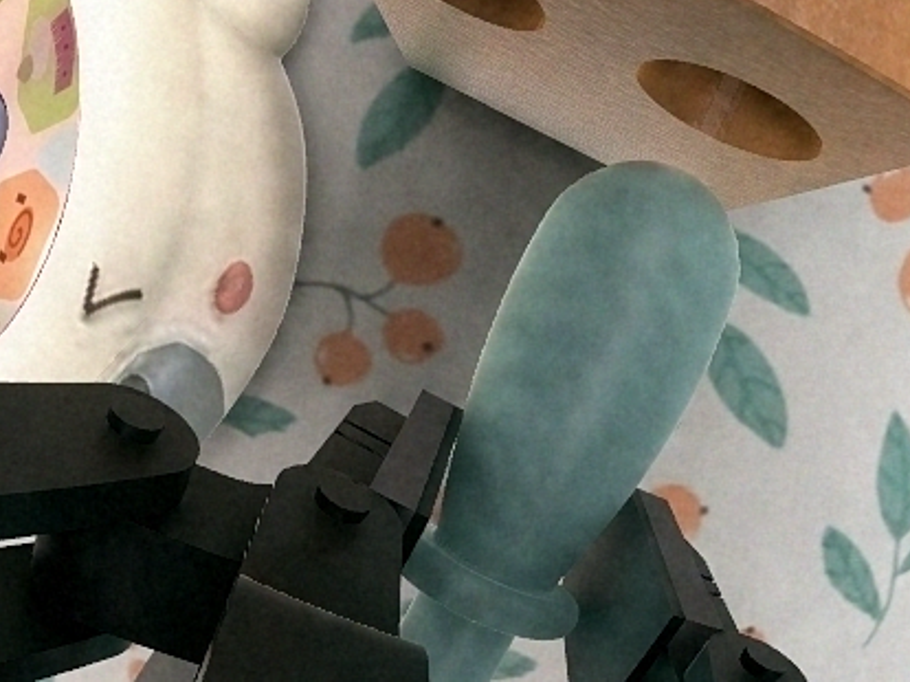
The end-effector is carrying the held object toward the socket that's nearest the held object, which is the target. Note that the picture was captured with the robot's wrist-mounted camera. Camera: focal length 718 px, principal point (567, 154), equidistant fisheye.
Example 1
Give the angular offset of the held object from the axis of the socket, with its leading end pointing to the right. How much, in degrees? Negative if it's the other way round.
-2
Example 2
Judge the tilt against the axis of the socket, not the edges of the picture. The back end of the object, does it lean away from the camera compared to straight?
No
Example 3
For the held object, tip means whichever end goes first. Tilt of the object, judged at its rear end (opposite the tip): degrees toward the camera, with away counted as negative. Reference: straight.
11°
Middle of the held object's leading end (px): (676, 174)
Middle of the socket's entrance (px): (727, 113)
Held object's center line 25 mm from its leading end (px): (610, 321)
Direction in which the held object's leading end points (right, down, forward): [0.43, -0.83, 0.35]
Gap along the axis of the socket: 12.4 mm
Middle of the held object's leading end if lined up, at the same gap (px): (695, 183)
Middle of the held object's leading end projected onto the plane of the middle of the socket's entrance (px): (708, 104)
